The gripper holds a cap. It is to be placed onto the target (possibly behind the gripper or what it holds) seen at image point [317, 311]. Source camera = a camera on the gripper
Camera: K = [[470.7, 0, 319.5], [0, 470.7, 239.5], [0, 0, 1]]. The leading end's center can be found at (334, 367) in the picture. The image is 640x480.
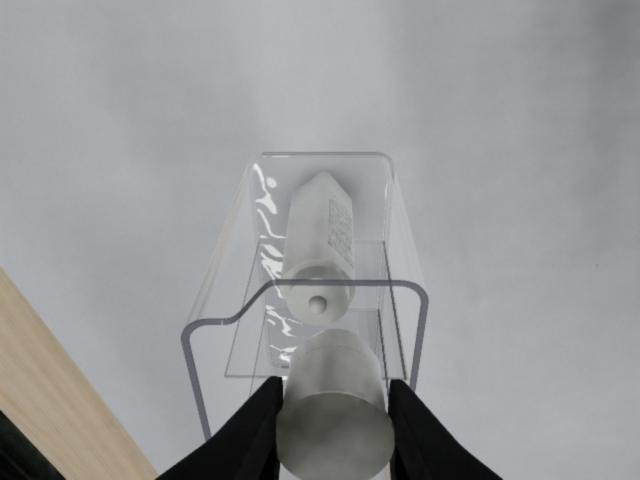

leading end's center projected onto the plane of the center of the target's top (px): (334, 317)
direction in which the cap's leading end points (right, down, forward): [0.04, -0.36, 0.93]
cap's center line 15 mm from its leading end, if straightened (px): (334, 415)
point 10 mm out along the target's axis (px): (315, 334)
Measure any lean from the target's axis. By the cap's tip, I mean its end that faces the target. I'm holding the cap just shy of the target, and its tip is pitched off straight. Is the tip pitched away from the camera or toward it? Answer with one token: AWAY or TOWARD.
AWAY
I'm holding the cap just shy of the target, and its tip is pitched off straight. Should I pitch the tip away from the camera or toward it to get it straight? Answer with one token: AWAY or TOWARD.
TOWARD
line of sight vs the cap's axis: 37°
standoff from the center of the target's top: 19.6 mm
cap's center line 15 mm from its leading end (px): (333, 406)
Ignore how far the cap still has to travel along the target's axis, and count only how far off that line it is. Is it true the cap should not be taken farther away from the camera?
Yes
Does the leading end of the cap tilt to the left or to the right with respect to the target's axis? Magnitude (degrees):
1° right
